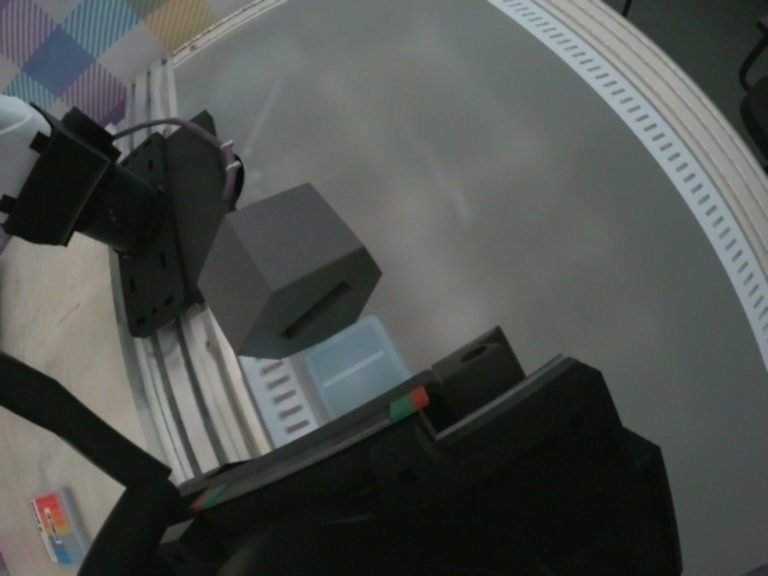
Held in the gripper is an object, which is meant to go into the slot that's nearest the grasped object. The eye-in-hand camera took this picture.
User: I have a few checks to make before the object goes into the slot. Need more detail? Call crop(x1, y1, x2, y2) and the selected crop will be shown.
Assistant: crop(250, 210, 430, 390)
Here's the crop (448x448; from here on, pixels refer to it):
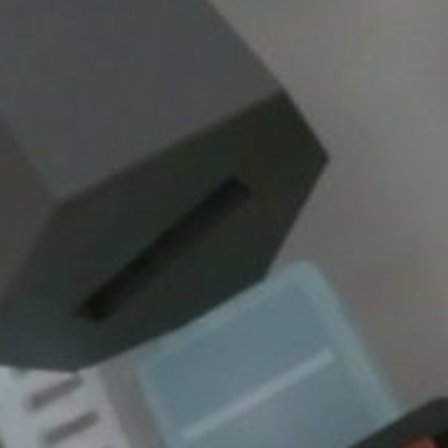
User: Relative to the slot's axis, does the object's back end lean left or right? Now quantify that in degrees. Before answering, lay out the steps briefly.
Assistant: Leading end at [227, 317]
20 mm back along its center line: [274, 414]
If it were straight, that would be at [295, 406]
The difference has a component of 21.4 px left
At about 5.85 px/mm, that's 21.4 / 5.85 = 3.7 mm
Its back end leans asin(3.7 / 20) = 11° that way, so its leading end points right
Answer: 11° left
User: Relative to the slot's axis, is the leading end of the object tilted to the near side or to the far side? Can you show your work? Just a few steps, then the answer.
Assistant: If it were straight, the object would be seen about 75° from end-on
It's seen about 65° from end-on
Its back end leans 75 - 65 = 10° to the near side, so its leading end points to the far side
Answer: far side
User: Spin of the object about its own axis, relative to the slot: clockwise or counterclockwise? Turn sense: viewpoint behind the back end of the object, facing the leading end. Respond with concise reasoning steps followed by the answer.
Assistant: Across its leading end, its midline runs from [142, 366] to [314, 266]
Matched to the slot, that would run from [144, 367] to [313, 264]
So it's rolled about 3° clockwise
Answer: clockwise
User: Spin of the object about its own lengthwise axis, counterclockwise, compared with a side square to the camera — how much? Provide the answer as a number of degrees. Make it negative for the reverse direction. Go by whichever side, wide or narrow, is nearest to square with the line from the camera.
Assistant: 11
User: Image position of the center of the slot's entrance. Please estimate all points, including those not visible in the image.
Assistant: [162, 253]
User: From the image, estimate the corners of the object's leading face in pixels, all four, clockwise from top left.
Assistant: [125, 356], [304, 252], [325, 279], [158, 375]
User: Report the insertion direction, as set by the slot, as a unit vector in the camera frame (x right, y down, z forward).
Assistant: [-0.62, -0.73, 0.29]
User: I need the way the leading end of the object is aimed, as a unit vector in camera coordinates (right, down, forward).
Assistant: [-0.45, -0.76, 0.48]
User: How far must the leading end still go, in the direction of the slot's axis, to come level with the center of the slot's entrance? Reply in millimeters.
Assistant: 17.0 mm
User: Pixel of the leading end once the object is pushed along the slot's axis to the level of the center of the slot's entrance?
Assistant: [173, 245]
